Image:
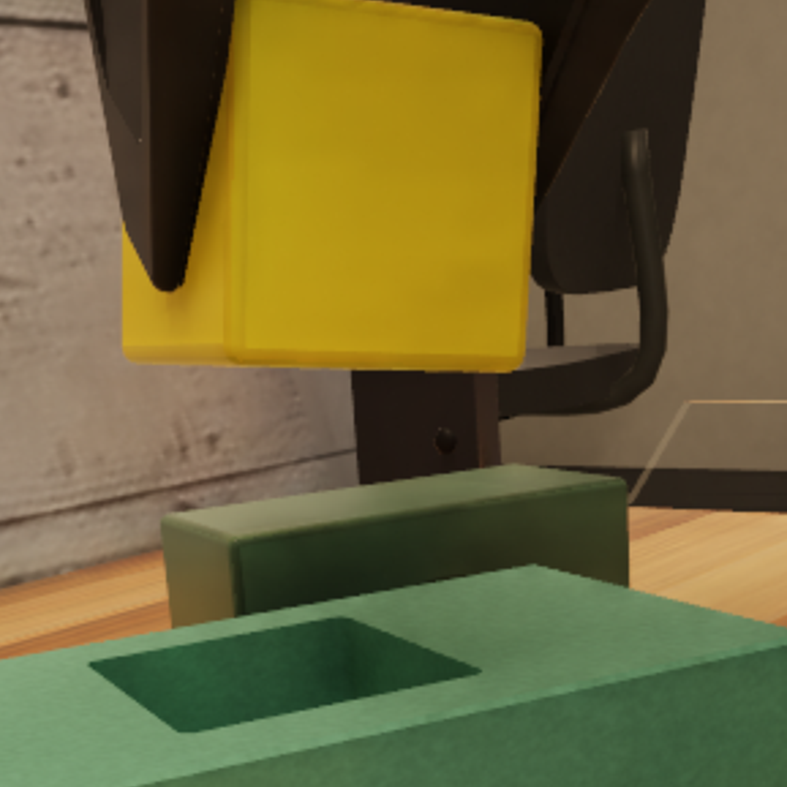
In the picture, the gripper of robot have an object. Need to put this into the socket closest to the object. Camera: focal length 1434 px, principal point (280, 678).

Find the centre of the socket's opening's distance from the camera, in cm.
14.5 cm
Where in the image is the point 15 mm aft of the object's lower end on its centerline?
(316, 200)
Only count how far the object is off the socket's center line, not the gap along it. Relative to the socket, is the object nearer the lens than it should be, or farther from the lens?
Nearer
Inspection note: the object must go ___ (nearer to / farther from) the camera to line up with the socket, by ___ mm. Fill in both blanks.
Farther from, 3 mm
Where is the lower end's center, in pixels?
(312, 368)
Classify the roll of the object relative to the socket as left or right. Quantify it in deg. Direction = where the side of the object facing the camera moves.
1° right
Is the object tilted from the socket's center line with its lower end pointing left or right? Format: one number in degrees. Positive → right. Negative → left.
-6
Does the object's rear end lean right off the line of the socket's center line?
Yes
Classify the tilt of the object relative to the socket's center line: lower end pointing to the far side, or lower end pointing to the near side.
Near side
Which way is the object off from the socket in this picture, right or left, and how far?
Right, 6 mm
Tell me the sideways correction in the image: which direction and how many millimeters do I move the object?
Left, 6 mm
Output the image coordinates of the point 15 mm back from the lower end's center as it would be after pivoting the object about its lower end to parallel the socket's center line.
(298, 200)
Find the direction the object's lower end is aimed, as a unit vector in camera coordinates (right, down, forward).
[-0.02, 0.98, 0.21]
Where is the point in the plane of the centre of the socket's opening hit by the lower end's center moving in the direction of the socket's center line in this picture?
(336, 668)
